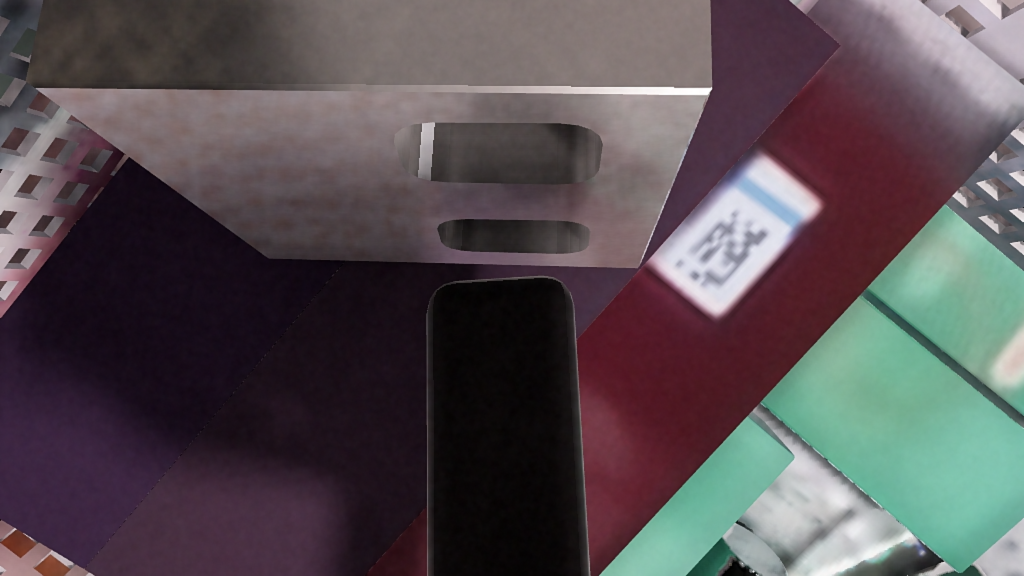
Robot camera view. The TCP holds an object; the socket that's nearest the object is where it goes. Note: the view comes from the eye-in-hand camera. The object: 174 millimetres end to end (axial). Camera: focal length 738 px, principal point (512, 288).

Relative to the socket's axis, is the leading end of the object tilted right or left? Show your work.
Leading end at (499, 288)
30 mm back along its center line: (505, 474)
If it were straight, that would be at (490, 476)
The difference has a component of 15.2 px right
At about 6.56 px/mm, that's 15.2 / 6.56 = 2.3 mm
Its back end leans asin(2.3 / 30) = 4° that way, so its leading end points left
So: left
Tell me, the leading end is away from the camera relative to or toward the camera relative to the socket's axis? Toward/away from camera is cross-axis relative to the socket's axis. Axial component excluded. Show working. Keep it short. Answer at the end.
Leading end at (499, 288), socket at (513, 237)
Gap along the axis ≈ 7.7 mm
Pushed straight in, it lands at (501, 244)
Its miss has a component of 7.2 px away from the camera
Scale that way ≈ 1.81 px/mm
Offset = 7.2 / 1.81 = 4.0 mm
So: away
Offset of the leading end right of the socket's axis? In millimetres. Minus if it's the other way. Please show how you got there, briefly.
Leading end at (499, 288), socket at (513, 237)
Gap along the axis ≈ 7.7 mm
Pushed straight in, it lands at (501, 244)
Its miss has a component of 11.2 px left
Scale that way ≈ 6.08 px/mm
Offset = 11.2 / 6.08 = 1.8 mm
So: -1.8
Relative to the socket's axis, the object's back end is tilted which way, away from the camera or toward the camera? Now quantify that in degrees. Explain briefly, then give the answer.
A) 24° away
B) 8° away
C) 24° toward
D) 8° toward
If it were straight, the object would be seen about 76° from end-on
It's seen about 68° from end-on
Its back end leans 76 - 68 = 8° toward the camera, so its leading end points away from the camera
So: D
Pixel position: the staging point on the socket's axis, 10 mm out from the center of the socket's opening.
(510, 297)
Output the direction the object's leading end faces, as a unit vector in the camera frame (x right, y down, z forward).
[-0.04, -0.93, 0.38]
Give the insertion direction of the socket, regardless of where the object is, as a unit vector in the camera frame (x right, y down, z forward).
[0.04, -0.97, 0.24]
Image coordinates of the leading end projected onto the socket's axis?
(511, 283)
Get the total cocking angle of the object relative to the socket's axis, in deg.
10
